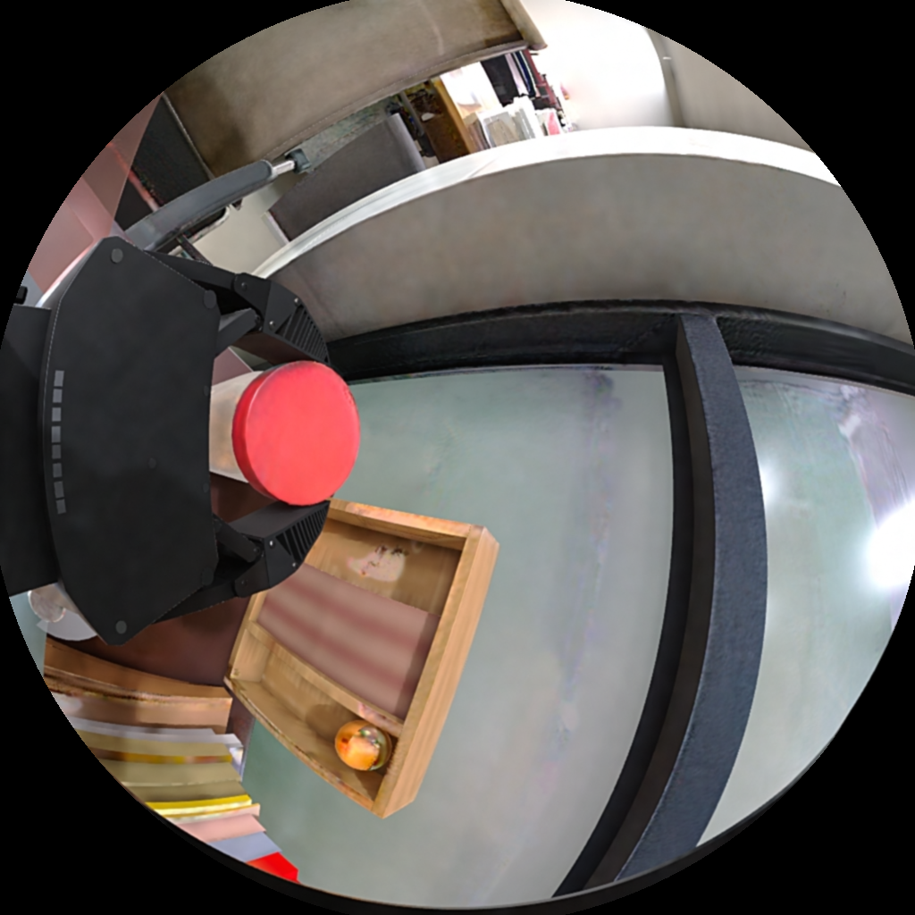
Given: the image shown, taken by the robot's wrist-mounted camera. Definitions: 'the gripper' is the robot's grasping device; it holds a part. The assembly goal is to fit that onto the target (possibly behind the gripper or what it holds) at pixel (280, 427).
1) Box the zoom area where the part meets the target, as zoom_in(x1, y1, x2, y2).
zoom_in(200, 300, 400, 500)
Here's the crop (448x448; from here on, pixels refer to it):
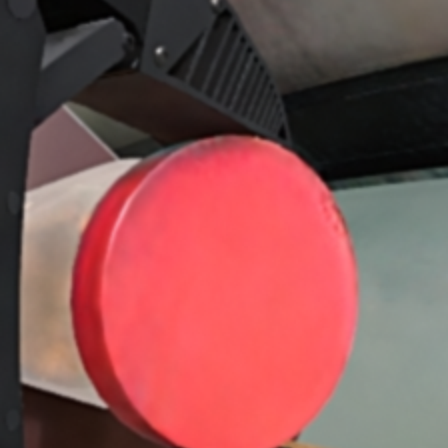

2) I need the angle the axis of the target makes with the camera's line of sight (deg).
31 degrees

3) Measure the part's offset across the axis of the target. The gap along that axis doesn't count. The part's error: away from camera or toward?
Toward the camera.

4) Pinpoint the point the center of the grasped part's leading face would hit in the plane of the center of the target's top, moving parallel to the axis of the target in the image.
(167, 296)

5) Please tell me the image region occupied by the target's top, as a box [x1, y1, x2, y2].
[70, 160, 273, 407]

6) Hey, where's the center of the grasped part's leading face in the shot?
(208, 296)

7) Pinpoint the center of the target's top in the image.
(180, 284)

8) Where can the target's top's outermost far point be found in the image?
(274, 284)

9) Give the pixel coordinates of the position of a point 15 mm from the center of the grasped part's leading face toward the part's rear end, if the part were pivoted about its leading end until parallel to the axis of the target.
(244, 297)

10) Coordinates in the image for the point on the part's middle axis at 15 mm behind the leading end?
(244, 297)

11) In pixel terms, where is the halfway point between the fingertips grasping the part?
(262, 297)

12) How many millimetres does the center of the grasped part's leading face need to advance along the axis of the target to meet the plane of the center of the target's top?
20 mm

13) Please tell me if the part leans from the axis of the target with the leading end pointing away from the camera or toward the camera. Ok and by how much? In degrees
0 degrees
